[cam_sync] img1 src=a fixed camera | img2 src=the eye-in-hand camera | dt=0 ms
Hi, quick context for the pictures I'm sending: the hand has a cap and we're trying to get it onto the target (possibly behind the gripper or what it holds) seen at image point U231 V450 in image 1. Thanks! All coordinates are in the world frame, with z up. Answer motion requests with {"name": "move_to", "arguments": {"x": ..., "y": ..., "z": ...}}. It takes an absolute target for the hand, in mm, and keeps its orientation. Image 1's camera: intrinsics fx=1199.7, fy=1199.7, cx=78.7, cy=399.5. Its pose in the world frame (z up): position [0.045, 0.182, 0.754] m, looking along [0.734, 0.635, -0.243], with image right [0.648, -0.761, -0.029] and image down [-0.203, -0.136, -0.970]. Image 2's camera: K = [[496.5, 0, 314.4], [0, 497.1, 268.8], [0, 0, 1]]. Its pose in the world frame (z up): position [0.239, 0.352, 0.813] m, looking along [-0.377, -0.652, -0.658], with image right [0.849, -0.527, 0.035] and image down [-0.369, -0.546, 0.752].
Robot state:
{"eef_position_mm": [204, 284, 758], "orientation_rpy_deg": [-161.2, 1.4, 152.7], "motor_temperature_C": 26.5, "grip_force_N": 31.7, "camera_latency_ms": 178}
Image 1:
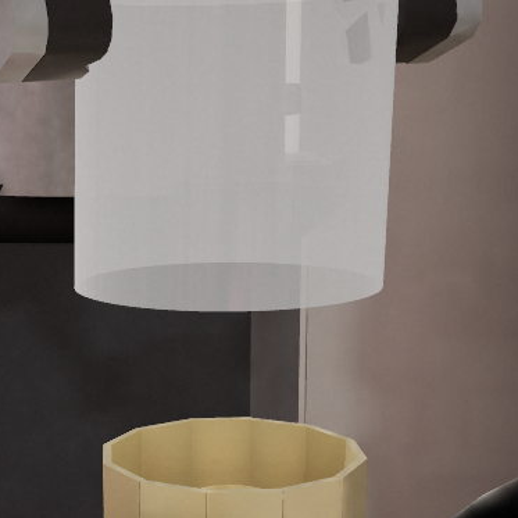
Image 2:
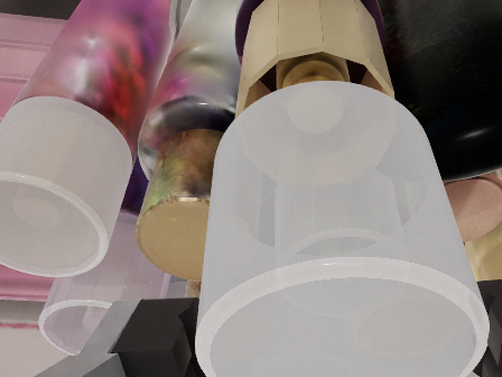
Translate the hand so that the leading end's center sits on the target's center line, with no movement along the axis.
{"name": "move_to", "arguments": {"x": 202, "y": 282, "z": 758}}
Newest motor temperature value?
26.5 C
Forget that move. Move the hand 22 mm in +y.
{"name": "move_to", "arguments": {"x": 204, "y": 306, "z": 758}}
